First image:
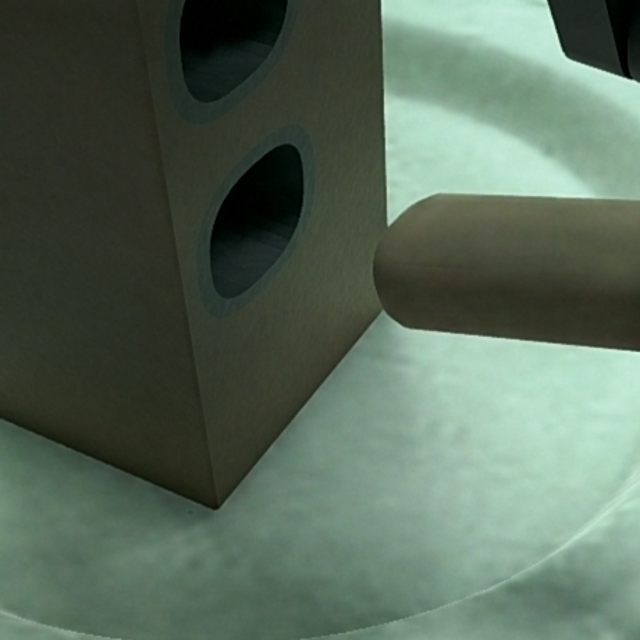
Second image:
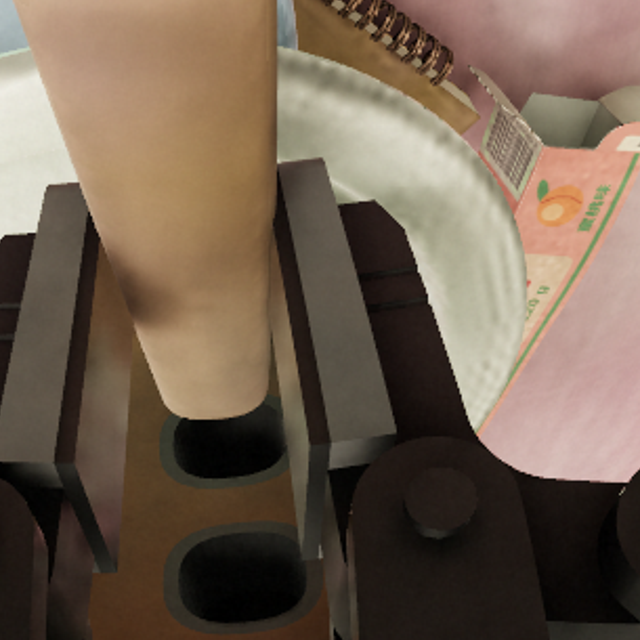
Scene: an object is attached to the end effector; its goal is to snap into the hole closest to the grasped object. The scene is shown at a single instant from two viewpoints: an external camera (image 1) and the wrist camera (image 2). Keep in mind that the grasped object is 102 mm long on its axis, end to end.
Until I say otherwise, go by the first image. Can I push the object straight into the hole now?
No. Tilt the object's tail end 12.2° toward the bottom of the picture and 15.9° to the far side, pivoting on its leading end. Move the object 2 mm toward the bottom of the picture and 1 mm to the far side. Then push it straight in.
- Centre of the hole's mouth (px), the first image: (258, 221)
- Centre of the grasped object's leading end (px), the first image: (414, 259)
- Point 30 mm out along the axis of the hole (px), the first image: (471, 296)
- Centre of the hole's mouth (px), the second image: (229, 439)
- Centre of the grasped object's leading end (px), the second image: (214, 383)
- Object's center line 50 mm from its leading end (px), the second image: (194, 258)
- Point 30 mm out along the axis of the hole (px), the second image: (209, 344)
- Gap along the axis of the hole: 22 mm
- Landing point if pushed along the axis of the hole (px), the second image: (228, 449)
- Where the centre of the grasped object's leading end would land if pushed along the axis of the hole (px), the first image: (258, 205)

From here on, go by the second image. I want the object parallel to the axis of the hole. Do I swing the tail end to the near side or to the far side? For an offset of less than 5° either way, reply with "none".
Far side

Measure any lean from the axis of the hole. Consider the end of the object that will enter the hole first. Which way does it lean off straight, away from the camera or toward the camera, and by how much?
Away from the camera, 19.9°
